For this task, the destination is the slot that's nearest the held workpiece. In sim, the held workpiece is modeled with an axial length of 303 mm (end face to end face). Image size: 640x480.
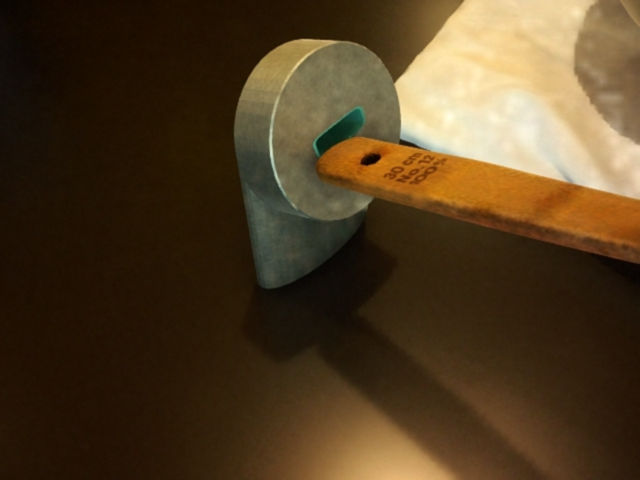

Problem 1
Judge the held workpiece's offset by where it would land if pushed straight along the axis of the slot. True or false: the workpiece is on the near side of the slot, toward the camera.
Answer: True

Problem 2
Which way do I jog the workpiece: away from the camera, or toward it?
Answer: away

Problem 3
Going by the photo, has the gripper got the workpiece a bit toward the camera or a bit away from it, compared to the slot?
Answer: A bit toward the camera, 4.3 mm.

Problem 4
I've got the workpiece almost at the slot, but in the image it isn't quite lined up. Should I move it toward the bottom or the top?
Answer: top

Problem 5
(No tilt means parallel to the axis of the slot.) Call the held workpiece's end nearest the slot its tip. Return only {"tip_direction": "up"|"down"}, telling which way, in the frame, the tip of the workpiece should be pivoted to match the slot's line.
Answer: {"tip_direction": "down"}

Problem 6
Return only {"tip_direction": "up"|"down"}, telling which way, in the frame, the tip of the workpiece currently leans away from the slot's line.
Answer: {"tip_direction": "up"}

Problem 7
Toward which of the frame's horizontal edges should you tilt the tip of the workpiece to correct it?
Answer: Toward the bottom edge
